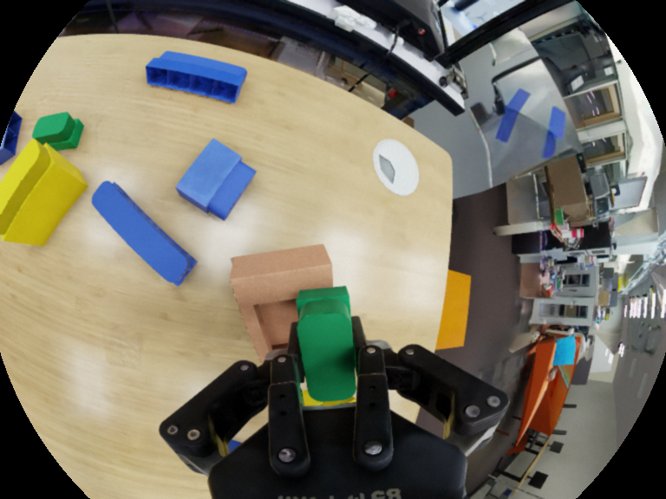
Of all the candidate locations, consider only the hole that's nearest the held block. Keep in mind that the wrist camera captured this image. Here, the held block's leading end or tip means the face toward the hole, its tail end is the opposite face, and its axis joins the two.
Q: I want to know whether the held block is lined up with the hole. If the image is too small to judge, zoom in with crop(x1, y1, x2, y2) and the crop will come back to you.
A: crop(230, 230, 430, 430)
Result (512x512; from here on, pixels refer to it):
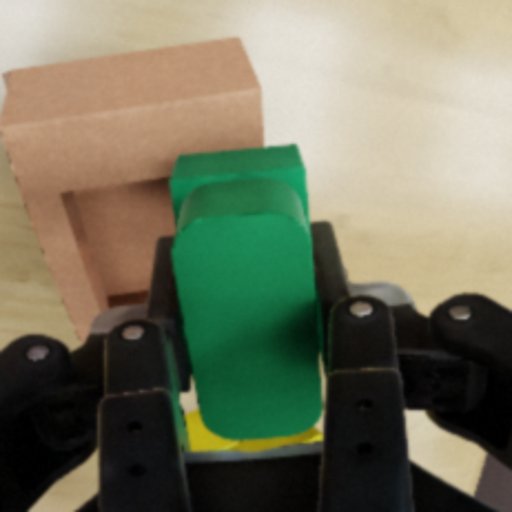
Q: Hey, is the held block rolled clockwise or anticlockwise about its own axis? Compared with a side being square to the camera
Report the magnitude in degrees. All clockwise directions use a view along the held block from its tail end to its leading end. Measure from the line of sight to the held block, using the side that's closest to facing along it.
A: Anticlockwise, 4 degrees
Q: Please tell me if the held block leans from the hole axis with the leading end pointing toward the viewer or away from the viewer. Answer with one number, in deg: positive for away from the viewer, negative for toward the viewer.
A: 22
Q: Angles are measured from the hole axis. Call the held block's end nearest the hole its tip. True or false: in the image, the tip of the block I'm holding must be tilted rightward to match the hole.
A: False
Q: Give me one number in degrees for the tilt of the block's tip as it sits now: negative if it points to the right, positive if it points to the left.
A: -9°
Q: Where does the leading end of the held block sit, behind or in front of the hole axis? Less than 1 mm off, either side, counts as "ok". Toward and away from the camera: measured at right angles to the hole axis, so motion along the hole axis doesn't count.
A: In front
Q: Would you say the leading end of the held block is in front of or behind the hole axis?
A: In front
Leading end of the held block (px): (249, 259)
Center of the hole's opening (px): (140, 265)
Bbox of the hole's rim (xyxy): [59, 174, 207, 335]
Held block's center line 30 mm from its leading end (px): (251, 318)
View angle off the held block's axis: 27 degrees
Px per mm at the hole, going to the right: 3.3
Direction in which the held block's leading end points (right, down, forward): [-0.04, -0.13, 0.99]
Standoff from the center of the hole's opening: 15 mm
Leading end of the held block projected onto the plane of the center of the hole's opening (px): (238, 220)
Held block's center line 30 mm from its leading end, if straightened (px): (276, 348)
